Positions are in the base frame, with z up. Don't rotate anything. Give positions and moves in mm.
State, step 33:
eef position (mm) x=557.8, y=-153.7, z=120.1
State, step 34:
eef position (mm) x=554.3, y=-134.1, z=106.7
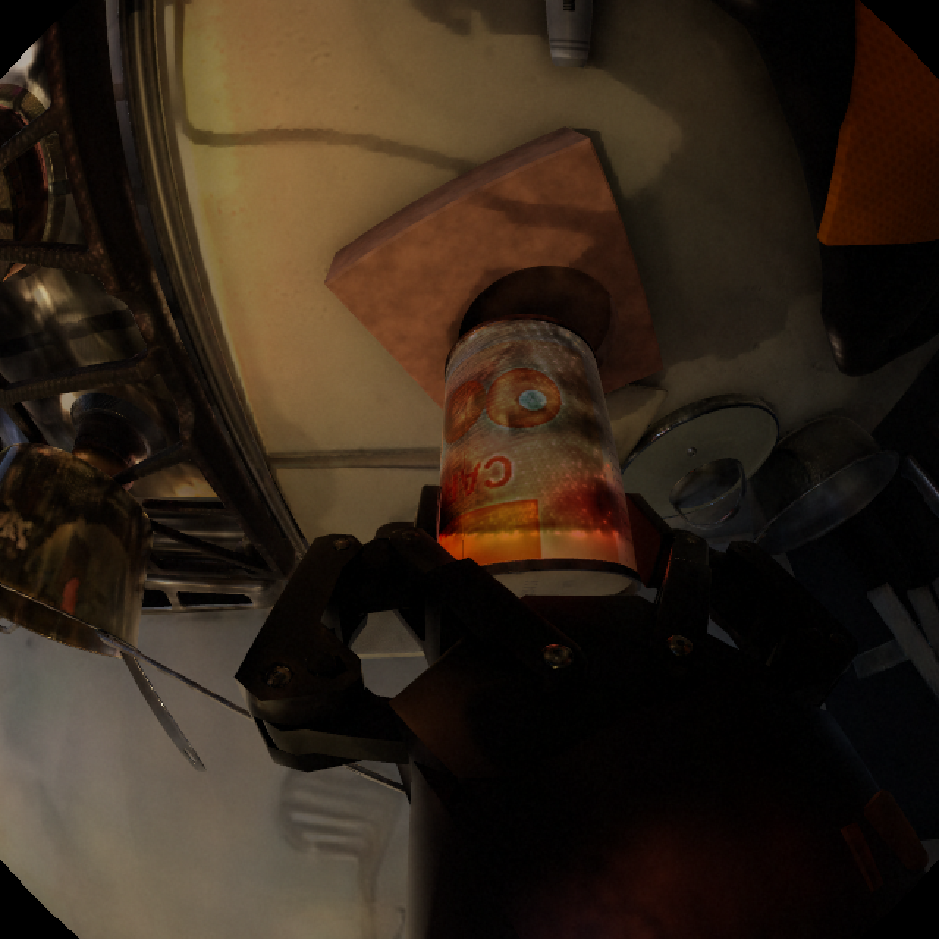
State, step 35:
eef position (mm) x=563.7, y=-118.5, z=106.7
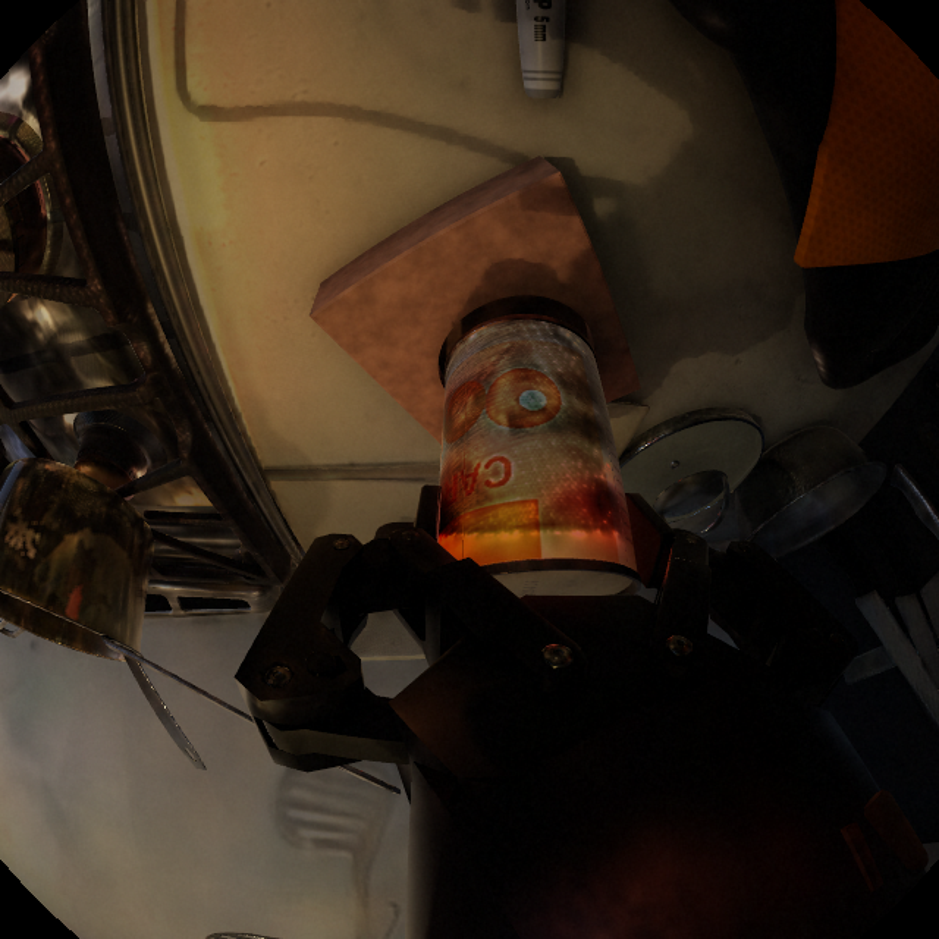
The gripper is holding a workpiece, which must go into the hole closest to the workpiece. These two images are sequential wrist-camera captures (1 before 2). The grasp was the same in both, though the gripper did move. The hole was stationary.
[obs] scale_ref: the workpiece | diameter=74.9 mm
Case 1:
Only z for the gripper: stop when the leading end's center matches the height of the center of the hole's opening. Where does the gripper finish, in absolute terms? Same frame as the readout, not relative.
x=563.7, y=-118.5, z=98.6
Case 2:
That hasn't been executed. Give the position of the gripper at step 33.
x=557.8, y=-153.7, z=120.1
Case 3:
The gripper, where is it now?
x=563.7, y=-118.5, z=106.7
